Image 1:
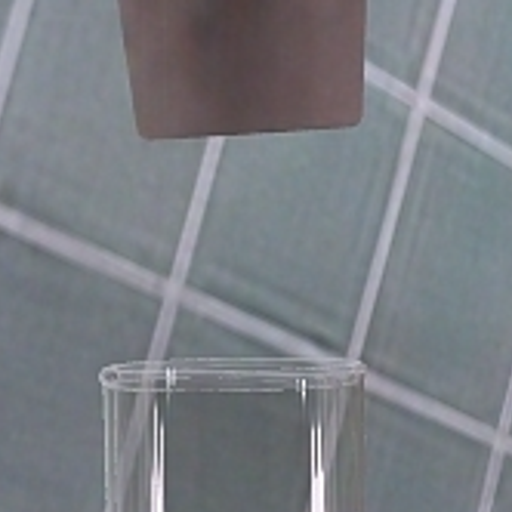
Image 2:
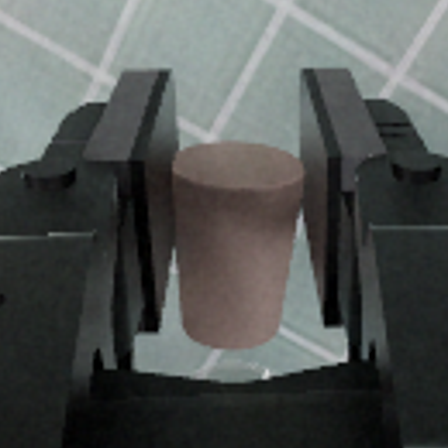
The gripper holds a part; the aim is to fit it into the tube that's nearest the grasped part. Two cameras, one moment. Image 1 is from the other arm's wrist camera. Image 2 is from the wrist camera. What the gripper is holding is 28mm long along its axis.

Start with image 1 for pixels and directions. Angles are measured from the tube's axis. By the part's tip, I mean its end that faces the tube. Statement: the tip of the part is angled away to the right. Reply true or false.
true

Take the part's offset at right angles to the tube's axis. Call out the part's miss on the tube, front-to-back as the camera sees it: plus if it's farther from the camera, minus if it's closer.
-6.2 mm

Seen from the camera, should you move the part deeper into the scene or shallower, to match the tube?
Deeper

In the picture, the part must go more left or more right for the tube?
More left

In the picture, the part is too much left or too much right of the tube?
Too much right

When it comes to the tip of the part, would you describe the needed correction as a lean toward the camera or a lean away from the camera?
Toward
